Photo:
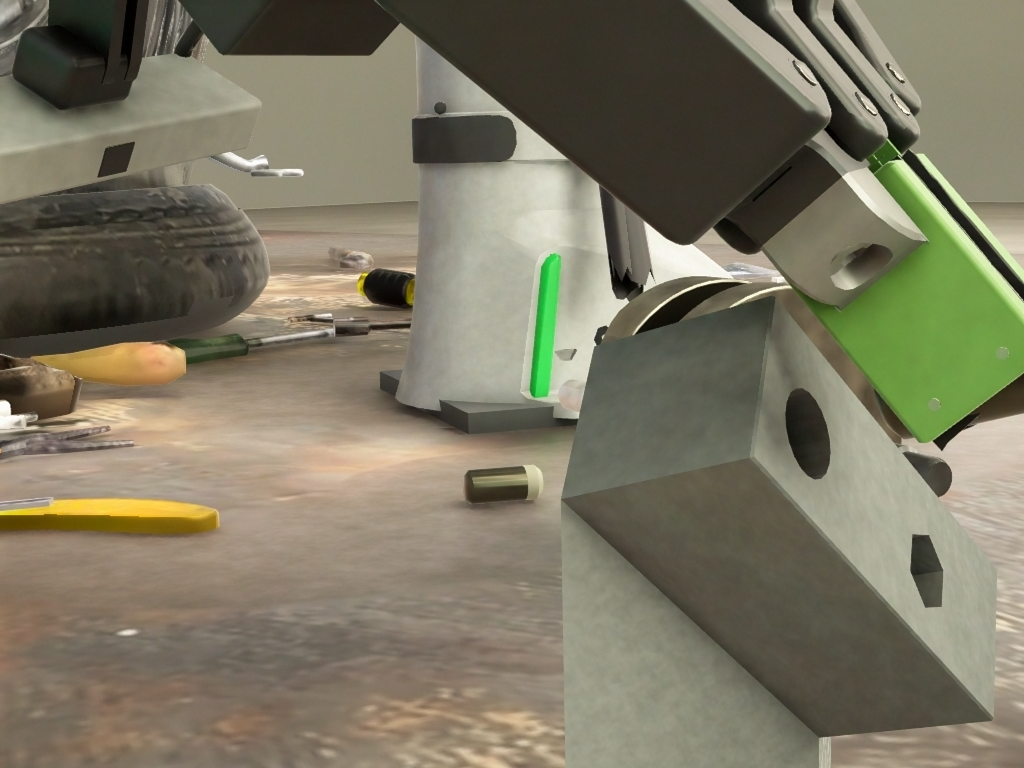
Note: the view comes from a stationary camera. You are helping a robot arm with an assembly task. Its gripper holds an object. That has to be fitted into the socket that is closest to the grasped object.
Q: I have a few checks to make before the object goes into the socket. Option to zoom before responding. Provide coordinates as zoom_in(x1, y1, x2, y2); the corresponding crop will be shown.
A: zoom_in(670, 310, 1000, 640)
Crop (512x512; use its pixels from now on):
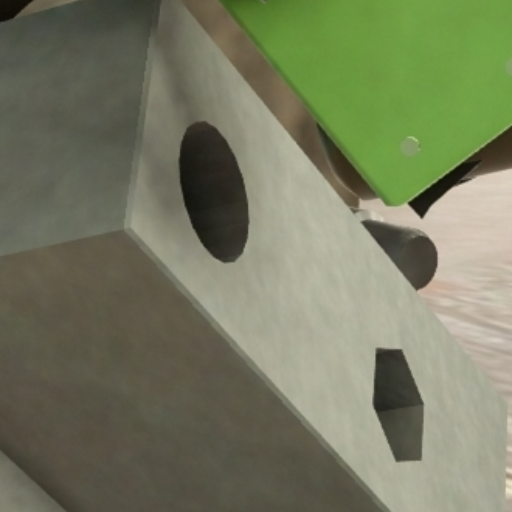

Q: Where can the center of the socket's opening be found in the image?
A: [214, 191]

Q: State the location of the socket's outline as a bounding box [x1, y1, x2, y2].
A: [179, 121, 248, 262]

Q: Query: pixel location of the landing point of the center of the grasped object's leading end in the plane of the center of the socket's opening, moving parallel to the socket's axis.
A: [169, 173]

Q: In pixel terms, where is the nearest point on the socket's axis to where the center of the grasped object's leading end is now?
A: [374, 155]

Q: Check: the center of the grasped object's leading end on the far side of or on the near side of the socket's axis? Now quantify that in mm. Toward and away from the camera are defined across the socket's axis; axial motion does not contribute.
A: 9.4 mm to the near side

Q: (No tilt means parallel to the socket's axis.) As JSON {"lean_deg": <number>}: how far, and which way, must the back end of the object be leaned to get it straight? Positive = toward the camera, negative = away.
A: {"lean_deg": 8}

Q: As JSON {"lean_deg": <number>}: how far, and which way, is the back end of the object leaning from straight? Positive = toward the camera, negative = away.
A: {"lean_deg": -8}
